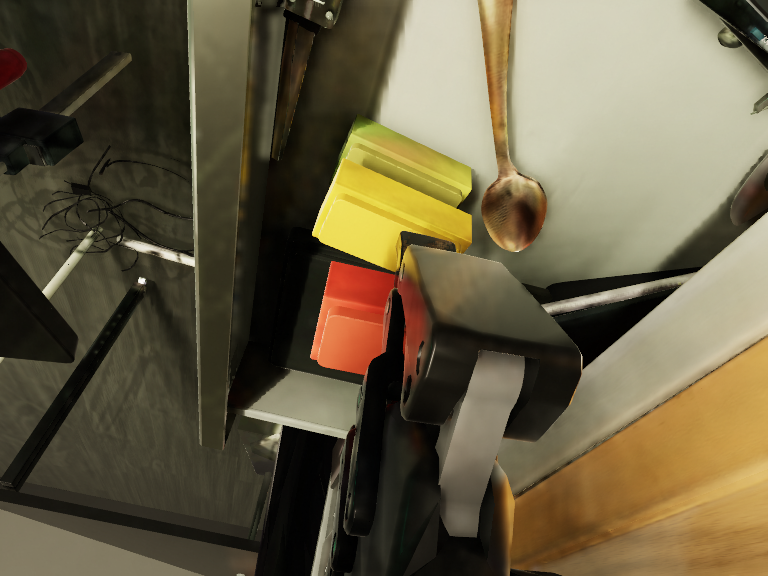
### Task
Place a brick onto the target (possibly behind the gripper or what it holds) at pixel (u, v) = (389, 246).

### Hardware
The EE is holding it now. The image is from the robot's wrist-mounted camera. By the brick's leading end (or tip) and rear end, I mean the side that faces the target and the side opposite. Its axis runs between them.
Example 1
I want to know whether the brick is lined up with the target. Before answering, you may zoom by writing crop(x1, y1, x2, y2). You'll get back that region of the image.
crop(270, 110, 570, 410)
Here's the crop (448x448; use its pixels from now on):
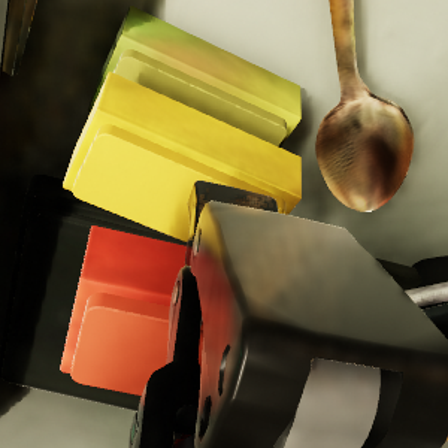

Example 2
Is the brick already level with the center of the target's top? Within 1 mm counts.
No
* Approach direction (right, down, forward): [0.12, -0.74, 0.67]
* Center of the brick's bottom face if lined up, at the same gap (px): (162, 297)
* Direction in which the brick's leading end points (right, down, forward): [0.05, -0.66, 0.75]
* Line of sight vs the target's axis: 43.3°
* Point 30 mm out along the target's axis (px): (165, 282)

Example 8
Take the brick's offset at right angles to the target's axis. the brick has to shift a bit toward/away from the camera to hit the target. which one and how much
away, 1 mm
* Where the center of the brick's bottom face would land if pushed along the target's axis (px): (214, 205)

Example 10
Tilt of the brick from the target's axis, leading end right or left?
Left

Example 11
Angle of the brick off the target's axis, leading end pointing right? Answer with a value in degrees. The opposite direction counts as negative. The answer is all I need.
-3.4

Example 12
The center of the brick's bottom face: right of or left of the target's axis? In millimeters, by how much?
11 mm right

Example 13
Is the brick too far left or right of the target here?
right

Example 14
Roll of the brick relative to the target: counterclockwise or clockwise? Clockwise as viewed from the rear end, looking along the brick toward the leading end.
Counterclockwise
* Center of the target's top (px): (178, 204)

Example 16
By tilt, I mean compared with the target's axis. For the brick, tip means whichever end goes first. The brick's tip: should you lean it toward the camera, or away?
toward
